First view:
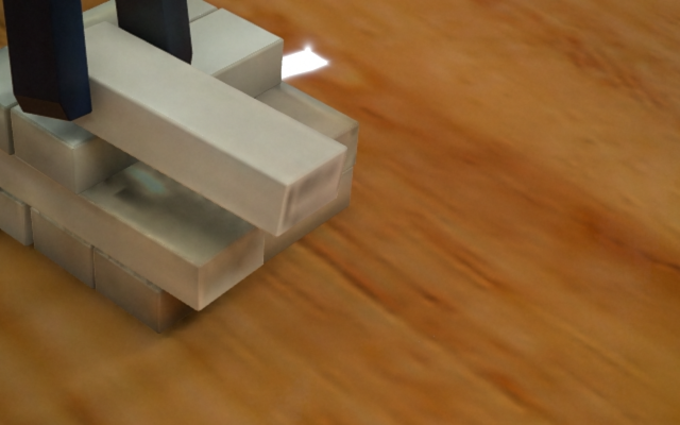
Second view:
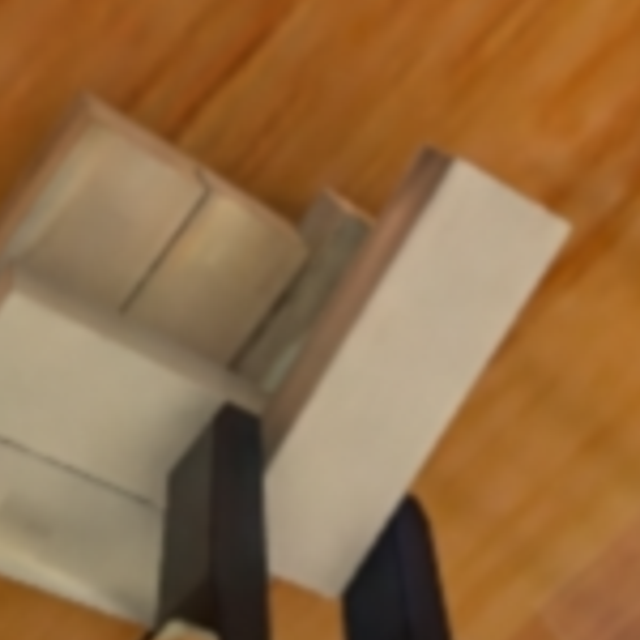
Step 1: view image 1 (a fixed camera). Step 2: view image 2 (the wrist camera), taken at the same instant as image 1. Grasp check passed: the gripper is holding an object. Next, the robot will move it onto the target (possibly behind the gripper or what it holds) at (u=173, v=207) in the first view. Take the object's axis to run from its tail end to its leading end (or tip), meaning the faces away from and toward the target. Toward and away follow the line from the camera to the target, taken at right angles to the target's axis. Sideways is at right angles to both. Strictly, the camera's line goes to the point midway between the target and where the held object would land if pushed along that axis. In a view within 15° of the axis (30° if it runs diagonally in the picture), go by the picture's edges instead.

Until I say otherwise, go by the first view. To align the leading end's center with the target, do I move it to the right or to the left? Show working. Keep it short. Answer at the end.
Leading end at [181, 148], target at [173, 207]
Gap along the axis ≈ 17.3 mm
Pushed straight on, it lands at [182, 205]
Its miss has a component of 8.6 px to the right
Scale that way ≈ 4.1 px/mm
Offset = 8.6 / 4.1 = 2.1 mm
Final answer: left
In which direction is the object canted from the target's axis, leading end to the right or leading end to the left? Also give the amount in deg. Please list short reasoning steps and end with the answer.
Leading end at [181, 148]
10 mm back along its center line: [186, 112]
If it were straight, that would be at [181, 113]
The difference has a component of 5.3 px to the right
At about 4.31 px/mm, that's 5.3 / 4.31 = 1.2 mm
Its tail end leans asin(1.2 / 10) = 7° that way, so its leading end points to the left
Final answer: left, 7 deg
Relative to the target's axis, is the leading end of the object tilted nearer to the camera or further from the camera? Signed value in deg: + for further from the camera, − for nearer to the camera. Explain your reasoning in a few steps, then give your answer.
Leading end at [181, 148]
10 mm back along its center line: [186, 112]
If it were straight, that would be at [181, 113]
The difference has a component of 1.4 px further from the camera
At about 2.4 px/mm, that's 1.4 / 2.4 = 0.6 mm
Its tail end leans asin(0.6 / 10) = 3° that way, so its leading end points nearer to the camera
Final answer: -3
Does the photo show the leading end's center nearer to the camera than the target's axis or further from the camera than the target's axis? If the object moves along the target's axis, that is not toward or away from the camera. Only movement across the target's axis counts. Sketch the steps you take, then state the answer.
The first view: leading end at [181, 148], target at [173, 207]
The second view: leading end at [366, 355], target at [338, 320]
Let g be the gap along the axis, d the offset away from the first view's camera, and s the offset to the right in the first view
s ≈ 2.1 mm
In the first view it looks 14.0 mm out along the axis: 0.79 g + 0.62 d = 14.0
In the second view it looks 0.3 mm across the axis (right is positive): -0.91 d + 0.42 s = 0.3
Solving: g = 17.2 mm, d = 0.6 mm
Final answer: further
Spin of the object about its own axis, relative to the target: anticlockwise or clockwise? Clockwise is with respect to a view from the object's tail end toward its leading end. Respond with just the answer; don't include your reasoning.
anticlockwise
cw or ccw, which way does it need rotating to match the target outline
cw
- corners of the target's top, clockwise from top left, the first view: [80, 195], [151, 153], [268, 219], [198, 267]
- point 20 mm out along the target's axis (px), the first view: [172, 141]
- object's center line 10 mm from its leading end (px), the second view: [384, 379]
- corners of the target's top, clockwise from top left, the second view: [348, 209], [441, 266], [328, 421], [232, 376]
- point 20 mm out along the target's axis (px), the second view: [376, 372]
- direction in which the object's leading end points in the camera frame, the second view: [-0.18, -0.24, 0.95]
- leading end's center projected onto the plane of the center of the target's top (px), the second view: [333, 312]
